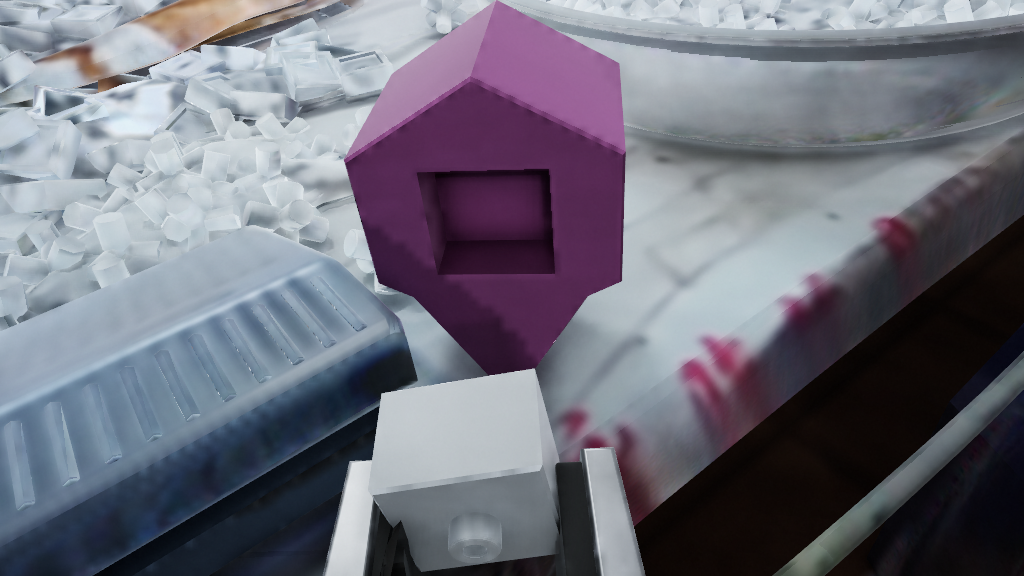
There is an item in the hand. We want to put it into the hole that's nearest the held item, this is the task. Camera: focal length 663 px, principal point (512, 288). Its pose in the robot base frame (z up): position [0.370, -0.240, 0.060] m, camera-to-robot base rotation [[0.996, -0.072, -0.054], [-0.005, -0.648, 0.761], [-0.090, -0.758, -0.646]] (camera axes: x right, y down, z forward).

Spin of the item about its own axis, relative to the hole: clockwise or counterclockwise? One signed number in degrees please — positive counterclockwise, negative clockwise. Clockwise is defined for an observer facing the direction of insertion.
6
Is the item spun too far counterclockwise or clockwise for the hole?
Counterclockwise
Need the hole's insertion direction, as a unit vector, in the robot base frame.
[0.10, 1.00, 0.00]
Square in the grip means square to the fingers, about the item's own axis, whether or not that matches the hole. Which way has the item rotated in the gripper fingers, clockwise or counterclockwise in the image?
Counterclockwise
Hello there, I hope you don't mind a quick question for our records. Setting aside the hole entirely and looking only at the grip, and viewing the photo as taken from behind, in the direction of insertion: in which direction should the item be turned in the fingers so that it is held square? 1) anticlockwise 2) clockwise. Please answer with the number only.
2
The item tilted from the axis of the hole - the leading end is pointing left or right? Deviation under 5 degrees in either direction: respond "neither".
Left
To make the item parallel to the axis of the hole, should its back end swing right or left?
Left
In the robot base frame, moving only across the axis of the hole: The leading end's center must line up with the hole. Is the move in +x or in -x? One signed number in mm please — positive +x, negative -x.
-2
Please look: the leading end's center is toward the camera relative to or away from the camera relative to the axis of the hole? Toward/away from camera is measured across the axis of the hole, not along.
Away
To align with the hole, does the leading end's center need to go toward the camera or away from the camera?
Toward
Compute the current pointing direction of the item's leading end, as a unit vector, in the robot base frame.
[-0.03, 1.00, 0.02]
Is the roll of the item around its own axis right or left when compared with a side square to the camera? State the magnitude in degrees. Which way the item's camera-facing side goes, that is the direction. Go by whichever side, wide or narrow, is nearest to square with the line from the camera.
14 degrees left
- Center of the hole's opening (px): (489, 225)
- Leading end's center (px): (475, 425)
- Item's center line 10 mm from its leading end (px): (475, 499)
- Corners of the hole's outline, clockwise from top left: (416, 172), (549, 168), (555, 273), (437, 274)
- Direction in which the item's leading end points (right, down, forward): [-0.04, -0.66, 0.75]
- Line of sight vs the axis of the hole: 36 degrees
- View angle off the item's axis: 53 degrees
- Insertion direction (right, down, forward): [0.09, -0.65, 0.75]
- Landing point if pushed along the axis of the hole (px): (505, 246)
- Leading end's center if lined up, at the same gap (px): (453, 402)
